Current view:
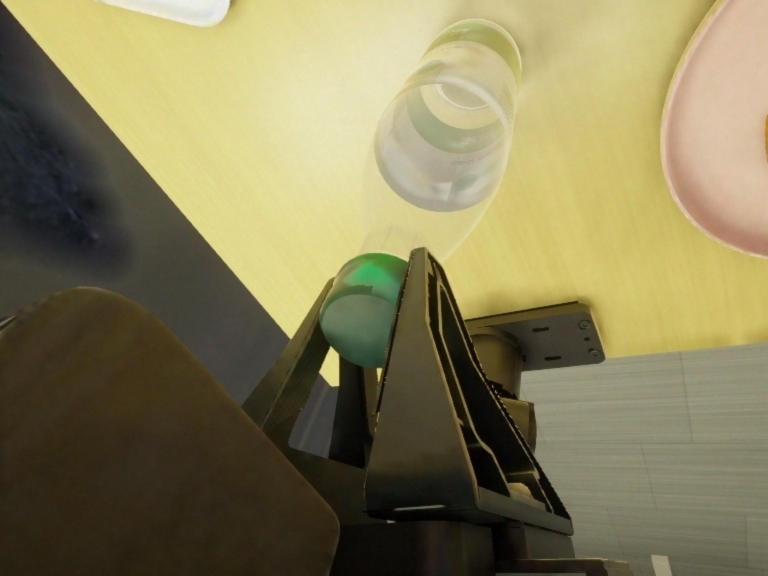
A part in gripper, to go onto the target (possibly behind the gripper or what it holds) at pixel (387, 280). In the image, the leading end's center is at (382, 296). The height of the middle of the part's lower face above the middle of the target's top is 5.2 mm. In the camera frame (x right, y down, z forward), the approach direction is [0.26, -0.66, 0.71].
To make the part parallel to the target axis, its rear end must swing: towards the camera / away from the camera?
Away

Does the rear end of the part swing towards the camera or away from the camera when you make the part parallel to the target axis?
Away
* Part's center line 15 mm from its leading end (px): (370, 325)

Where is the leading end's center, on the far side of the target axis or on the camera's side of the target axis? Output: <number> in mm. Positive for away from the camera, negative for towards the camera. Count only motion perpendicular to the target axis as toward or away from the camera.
2.4

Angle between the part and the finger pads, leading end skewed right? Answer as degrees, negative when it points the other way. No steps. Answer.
-0.9
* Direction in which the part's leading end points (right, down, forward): [0.22, -0.55, 0.80]
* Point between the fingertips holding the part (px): (380, 277)
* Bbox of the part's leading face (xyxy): [334, 252, 432, 335]
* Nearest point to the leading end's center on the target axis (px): (383, 291)
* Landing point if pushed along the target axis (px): (386, 285)
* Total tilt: 8.7°
